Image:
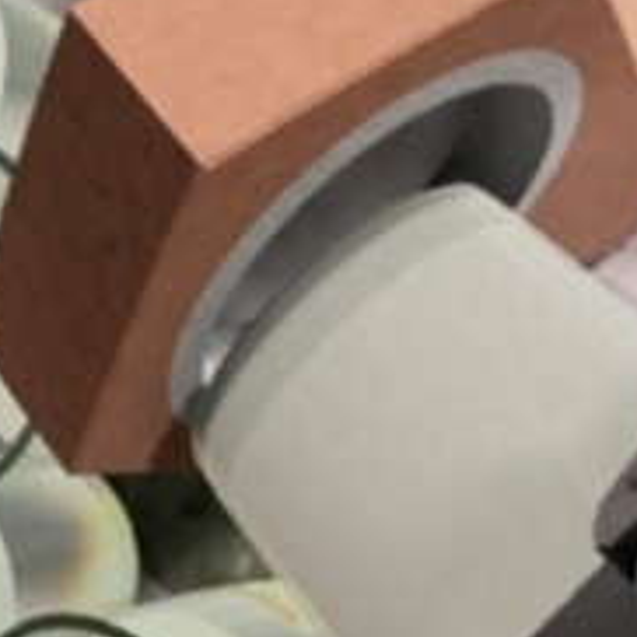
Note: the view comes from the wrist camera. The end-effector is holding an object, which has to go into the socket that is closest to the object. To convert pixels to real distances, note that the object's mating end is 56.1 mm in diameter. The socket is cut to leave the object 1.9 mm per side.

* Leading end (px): [338, 324]
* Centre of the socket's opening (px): [386, 253]
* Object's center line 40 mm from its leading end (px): [543, 539]
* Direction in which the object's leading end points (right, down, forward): [-0.69, -0.71, 0.12]
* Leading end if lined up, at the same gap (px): [397, 264]
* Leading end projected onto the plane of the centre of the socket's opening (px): [328, 313]
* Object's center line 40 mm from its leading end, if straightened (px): [534, 547]

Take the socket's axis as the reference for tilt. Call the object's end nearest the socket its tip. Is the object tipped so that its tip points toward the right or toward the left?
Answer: Its tip points toward the left.

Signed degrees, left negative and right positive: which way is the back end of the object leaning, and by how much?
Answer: +2°
